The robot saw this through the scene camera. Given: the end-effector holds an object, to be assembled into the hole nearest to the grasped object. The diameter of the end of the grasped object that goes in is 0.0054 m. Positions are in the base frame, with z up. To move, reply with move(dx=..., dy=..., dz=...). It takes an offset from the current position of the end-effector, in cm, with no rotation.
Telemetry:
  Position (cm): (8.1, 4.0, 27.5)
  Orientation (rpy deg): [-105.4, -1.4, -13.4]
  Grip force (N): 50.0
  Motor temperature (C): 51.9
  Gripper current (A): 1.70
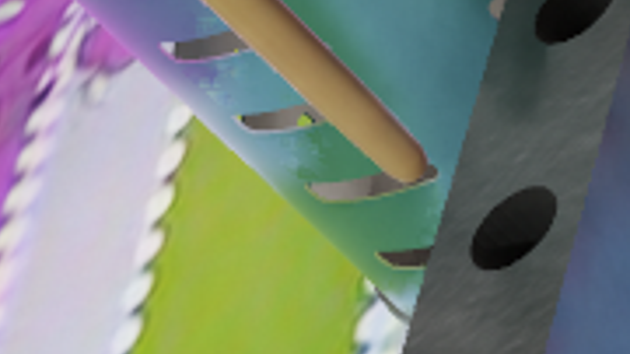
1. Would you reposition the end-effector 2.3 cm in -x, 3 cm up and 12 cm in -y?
move(dx=-2.3, dy=-12.0, dz=3.0)

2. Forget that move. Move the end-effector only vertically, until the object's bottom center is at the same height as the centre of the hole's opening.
move(dx=0.0, dy=0.0, dz=-1.1)
